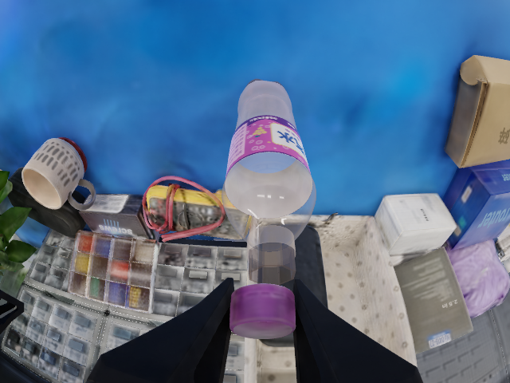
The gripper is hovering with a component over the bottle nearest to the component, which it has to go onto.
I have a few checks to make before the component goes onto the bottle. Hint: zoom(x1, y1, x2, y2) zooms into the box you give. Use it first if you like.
zoom(190, 240, 310, 360)
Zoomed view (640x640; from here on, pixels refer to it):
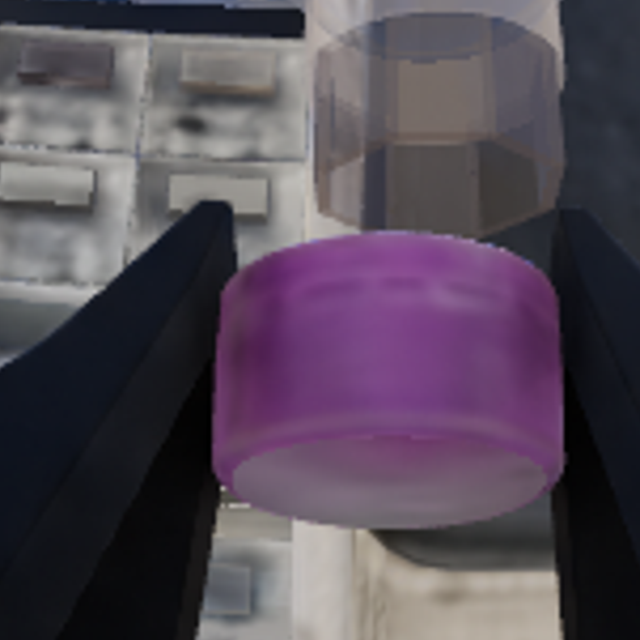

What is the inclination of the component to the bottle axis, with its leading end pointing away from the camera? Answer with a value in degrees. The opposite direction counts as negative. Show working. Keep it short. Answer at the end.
Leading end at (388, 310)
10 mm back along its center line: (388, 412)
If it were straight, that would be at (389, 416)
The difference has a component of 2.9 px closer to the camera
At about 3.04 px/mm, that's 2.9 / 3.04 = 1.0 mm
Its tail end leans asin(1.0 / 10) = 6° that way, so its leading end points farther from the camera
Final answer: 6

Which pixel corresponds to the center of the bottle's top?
(437, 191)

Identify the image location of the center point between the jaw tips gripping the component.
(393, 256)

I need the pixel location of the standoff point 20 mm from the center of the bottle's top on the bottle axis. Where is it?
(443, 393)

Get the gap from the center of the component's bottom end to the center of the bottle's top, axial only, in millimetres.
12.0 mm

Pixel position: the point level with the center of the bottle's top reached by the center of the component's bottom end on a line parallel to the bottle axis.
(387, 192)
